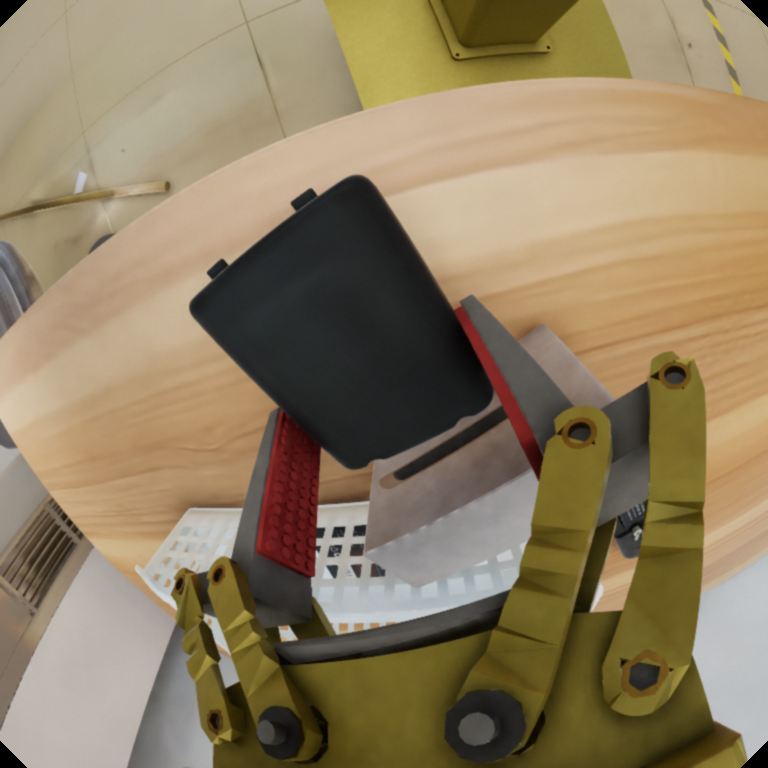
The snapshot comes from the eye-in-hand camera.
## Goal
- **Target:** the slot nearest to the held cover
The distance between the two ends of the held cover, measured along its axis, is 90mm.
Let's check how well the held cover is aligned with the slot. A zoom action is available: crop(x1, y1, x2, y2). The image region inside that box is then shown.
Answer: crop(230, 200, 660, 630)
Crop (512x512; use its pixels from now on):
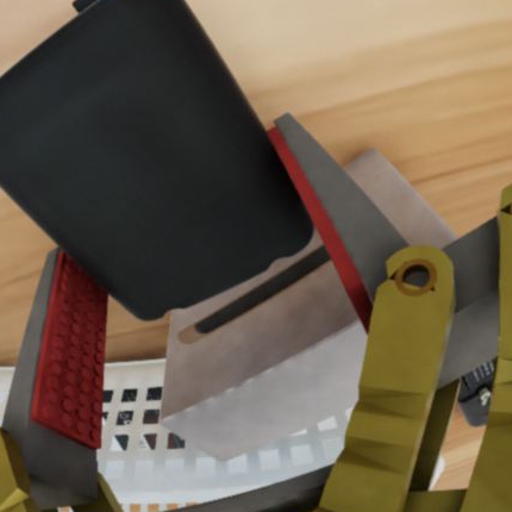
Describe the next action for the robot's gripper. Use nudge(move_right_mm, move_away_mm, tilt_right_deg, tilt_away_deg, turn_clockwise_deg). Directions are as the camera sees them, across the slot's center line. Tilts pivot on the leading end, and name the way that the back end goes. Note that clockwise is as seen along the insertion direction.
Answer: nudge(10.9, 3.3, -4, 11, 0)
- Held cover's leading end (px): [226, 286]
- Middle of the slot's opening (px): [273, 286]
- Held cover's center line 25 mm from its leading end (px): [183, 233]
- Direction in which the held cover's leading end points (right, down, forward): [0.54, 0.67, 0.51]
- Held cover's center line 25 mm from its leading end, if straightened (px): [173, 232]
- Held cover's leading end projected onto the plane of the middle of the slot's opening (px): [253, 313]
